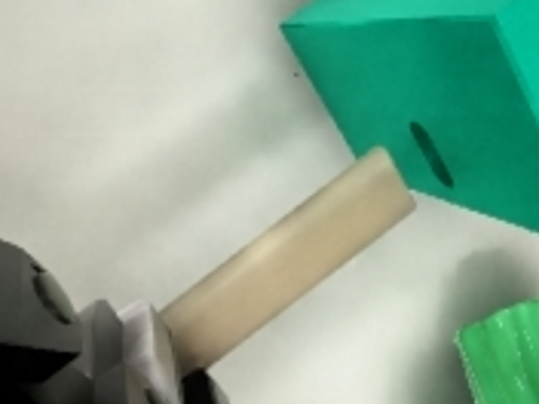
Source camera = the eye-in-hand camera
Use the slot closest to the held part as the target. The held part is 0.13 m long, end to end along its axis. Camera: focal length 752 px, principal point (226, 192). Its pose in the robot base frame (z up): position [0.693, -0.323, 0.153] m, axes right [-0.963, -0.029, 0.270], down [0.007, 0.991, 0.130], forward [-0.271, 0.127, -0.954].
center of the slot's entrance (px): (431, 155)
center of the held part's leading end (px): (399, 175)
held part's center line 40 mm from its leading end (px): (216, 317)
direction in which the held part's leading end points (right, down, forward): [0.79, -0.59, 0.15]
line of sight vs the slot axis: 68°
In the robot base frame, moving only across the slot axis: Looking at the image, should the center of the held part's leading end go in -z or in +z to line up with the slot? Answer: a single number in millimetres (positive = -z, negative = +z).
-1
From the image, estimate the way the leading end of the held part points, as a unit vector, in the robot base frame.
[-0.81, -0.59, 0.00]
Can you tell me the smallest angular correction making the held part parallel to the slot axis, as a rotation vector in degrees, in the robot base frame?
[0, 0, 0]
